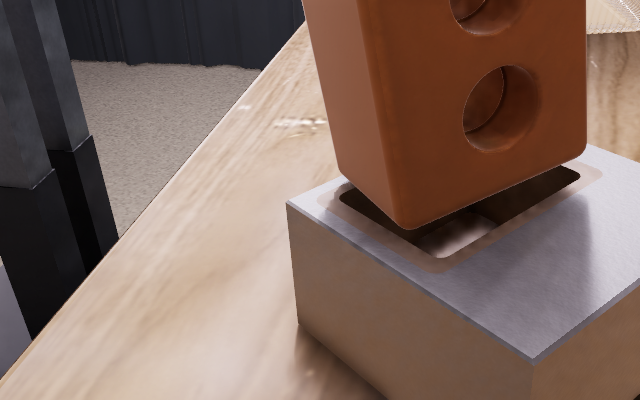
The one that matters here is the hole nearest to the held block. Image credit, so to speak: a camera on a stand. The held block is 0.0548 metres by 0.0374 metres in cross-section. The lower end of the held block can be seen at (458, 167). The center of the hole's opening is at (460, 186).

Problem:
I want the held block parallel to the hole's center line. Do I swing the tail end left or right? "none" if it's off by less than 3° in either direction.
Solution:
right
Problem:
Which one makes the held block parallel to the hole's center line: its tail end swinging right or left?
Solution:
right
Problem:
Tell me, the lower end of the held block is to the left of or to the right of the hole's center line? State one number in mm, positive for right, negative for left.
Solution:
-0.6
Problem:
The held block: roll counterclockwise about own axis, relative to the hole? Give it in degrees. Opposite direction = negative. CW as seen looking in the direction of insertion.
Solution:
-14.3
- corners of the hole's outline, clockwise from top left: (334, 197), (475, 130), (585, 175), (440, 261)
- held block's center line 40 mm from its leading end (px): (442, 21)
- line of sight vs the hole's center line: 59.0°
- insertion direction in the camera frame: [0.06, 0.85, 0.53]
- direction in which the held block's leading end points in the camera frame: [0.20, 0.83, 0.52]
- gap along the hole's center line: 5.5 mm
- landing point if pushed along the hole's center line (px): (458, 185)
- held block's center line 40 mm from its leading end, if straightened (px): (466, 18)
